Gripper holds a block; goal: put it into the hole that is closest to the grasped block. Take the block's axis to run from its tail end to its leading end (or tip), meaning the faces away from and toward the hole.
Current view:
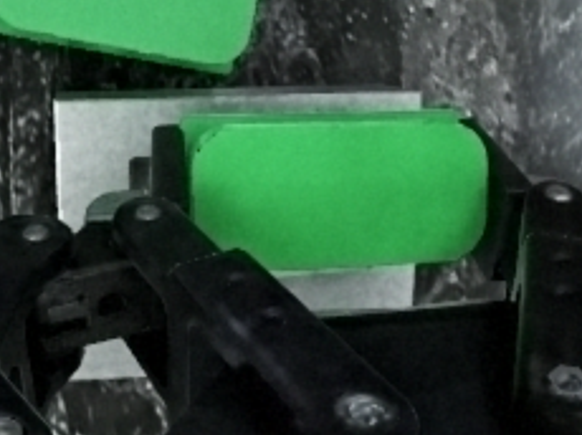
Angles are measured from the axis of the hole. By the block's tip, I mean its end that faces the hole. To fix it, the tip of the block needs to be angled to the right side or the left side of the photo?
It needs to be angled to the left side.
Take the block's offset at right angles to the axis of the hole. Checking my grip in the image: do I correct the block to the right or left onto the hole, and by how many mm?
Left, 10.7 mm
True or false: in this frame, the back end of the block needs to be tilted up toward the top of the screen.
False
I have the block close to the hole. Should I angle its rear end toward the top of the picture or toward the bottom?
Bottom
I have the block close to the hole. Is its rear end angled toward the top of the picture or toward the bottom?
Top
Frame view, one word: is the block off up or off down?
up
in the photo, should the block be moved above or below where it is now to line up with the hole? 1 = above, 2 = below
2
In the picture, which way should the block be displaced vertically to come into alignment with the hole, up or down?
Down
